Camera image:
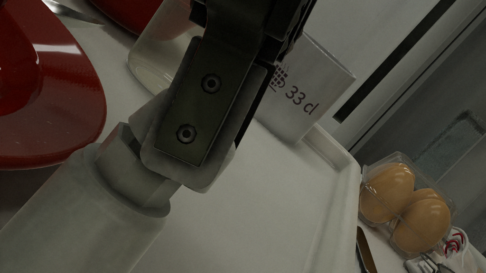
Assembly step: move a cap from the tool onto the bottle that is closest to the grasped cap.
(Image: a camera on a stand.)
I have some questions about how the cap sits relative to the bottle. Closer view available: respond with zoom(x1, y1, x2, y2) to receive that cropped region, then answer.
zoom(90, 90, 260, 260)
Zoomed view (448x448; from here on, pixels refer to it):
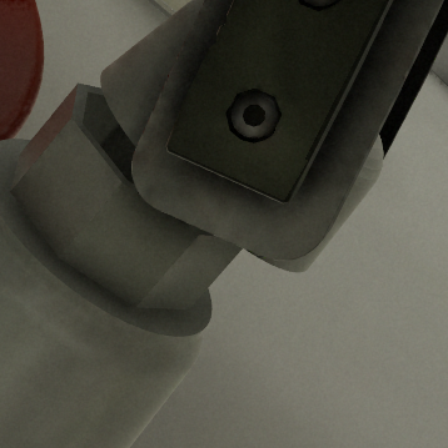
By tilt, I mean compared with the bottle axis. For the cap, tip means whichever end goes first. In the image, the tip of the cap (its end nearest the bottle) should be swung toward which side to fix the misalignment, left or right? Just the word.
right
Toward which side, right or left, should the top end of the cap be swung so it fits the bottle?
left
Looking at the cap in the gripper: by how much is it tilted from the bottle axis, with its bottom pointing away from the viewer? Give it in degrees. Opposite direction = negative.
-4
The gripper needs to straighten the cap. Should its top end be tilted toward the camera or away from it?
toward
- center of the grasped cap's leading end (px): (208, 167)
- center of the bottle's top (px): (163, 161)
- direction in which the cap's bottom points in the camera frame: [-0.70, 0.69, 0.16]
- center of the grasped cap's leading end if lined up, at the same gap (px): (179, 143)
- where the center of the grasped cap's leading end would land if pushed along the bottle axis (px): (192, 185)
